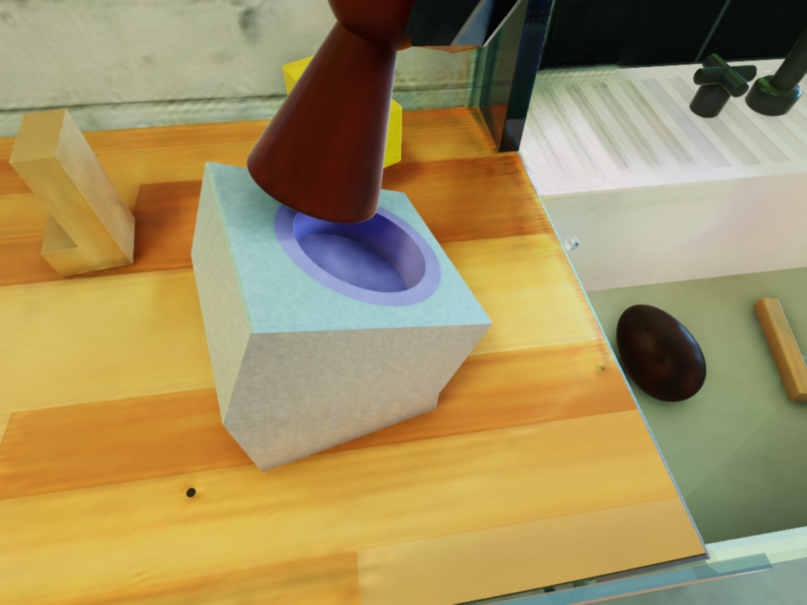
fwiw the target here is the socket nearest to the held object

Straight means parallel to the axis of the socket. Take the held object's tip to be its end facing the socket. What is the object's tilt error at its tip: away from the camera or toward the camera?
The tip is off by 2° toward the camera.
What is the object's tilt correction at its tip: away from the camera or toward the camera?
The tip needs 2° away from the camera.
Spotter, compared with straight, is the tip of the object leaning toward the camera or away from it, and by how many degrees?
Toward the camera, 2°
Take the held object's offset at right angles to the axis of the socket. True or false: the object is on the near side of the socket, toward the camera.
False
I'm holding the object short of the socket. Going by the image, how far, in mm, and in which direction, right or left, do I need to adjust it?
18.8 mm, right
